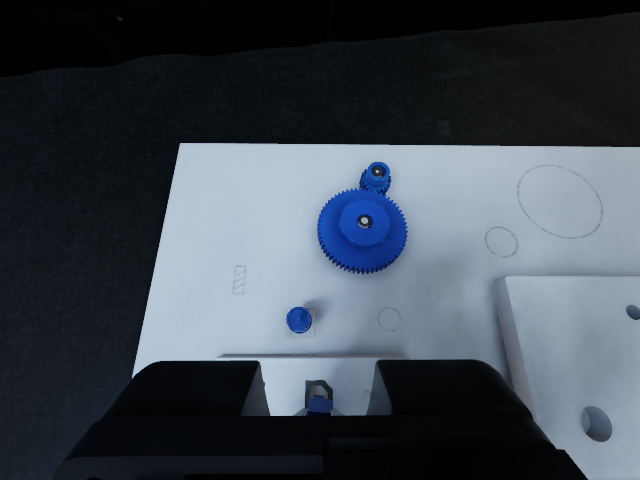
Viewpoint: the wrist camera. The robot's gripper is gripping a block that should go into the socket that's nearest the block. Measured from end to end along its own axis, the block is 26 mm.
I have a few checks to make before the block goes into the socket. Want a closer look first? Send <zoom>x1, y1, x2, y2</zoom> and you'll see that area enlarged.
<zoom>280, 370, 380, 470</zoom>
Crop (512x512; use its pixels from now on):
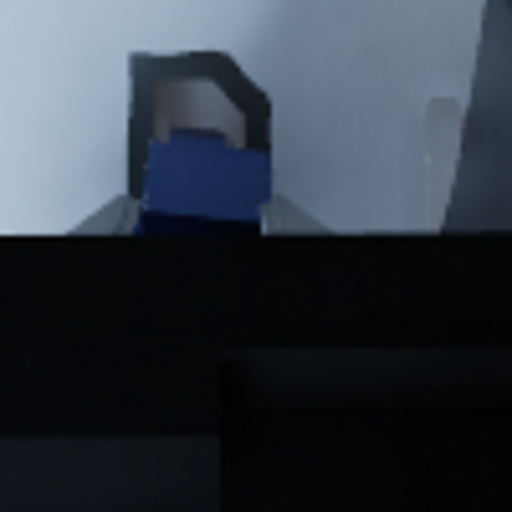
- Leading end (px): (199, 211)
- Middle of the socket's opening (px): (198, 174)
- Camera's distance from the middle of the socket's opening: 18.7 cm
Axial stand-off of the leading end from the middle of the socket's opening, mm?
Can't tell exactly from nearly end-on: about 0 to 16 mm. A look from the side would help.
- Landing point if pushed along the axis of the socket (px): (198, 203)
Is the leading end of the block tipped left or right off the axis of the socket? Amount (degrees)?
Hard to tell from this view: somewhere between 22 degrees left and 8 degrees right. I'd look again from closer, or from another side.
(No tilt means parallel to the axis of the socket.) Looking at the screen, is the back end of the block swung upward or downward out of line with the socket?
downward
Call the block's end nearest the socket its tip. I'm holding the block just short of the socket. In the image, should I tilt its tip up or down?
Down
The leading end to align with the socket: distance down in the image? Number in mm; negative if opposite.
-2.8
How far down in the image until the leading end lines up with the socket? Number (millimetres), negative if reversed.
-2.8
